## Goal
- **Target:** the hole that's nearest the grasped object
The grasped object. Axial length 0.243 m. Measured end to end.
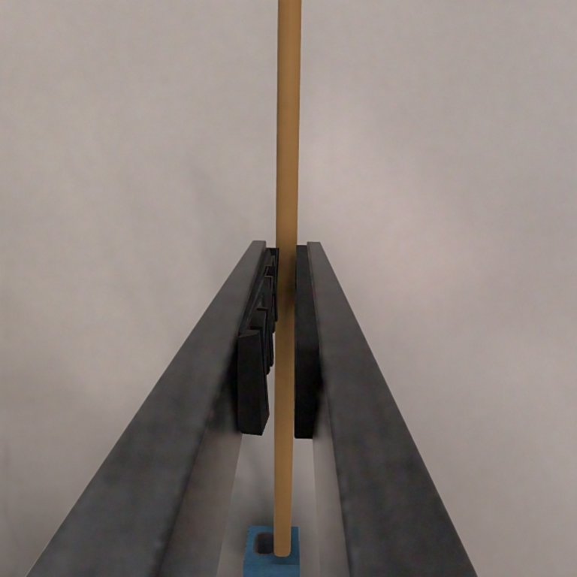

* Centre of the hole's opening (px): [265, 543]
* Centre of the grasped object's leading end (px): [282, 548]
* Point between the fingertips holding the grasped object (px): [285, 275]
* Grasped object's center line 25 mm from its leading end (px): [282, 505]
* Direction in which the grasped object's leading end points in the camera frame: [-0.02, 0.96, 0.29]
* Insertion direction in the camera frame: [-0.01, 0.99, 0.14]
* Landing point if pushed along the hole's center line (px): [282, 555]
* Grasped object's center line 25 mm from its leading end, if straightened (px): [282, 496]
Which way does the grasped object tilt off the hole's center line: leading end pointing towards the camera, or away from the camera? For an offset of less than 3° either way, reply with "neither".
Away
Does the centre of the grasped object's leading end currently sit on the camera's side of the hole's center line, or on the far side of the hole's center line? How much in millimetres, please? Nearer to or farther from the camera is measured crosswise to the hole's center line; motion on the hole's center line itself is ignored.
5.6 mm to the camera's side
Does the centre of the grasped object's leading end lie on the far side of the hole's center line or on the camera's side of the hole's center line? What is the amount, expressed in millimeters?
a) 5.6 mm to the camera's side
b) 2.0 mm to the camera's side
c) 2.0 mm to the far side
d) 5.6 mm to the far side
a
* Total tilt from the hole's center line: 9°
